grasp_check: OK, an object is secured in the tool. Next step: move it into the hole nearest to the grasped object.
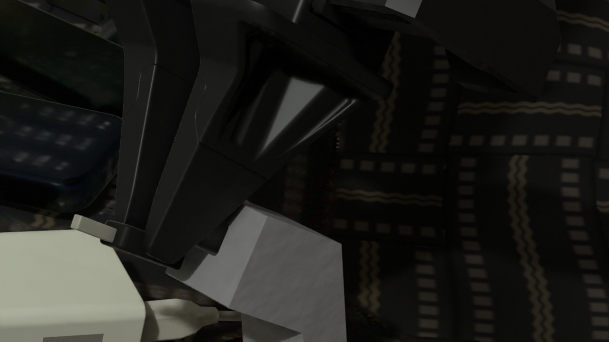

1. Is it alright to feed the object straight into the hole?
Not yet. Turn the object 8° clockwise, as seen from its rear end. Shift the object 10 mm toward the top of the picture and 3 mm to the near side. Then push it straight in.
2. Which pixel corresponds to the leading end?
(175, 257)
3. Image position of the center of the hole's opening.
(208, 233)
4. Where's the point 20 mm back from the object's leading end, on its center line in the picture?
(122, 237)
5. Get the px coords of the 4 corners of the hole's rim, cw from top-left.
(201, 209), (230, 223), (216, 257), (187, 242)
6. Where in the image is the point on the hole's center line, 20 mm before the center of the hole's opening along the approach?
(156, 214)
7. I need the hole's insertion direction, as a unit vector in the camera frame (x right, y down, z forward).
[0.70, 0.29, 0.66]
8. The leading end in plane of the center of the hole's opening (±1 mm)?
No
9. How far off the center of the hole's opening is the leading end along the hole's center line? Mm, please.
6 mm
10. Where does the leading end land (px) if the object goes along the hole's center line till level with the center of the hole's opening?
(191, 262)
